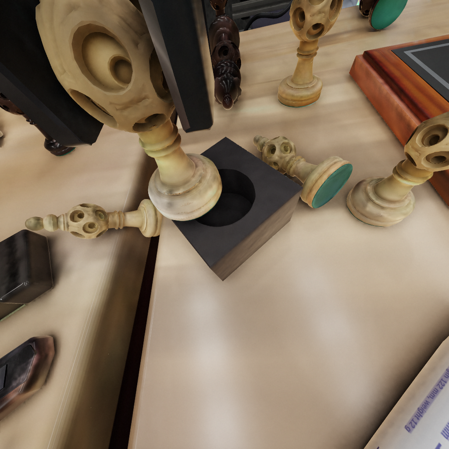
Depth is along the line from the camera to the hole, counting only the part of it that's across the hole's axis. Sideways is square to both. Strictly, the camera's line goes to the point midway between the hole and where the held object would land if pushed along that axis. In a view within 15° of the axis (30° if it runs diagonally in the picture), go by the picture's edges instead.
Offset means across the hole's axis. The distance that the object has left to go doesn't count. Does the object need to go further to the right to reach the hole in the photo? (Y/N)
Y
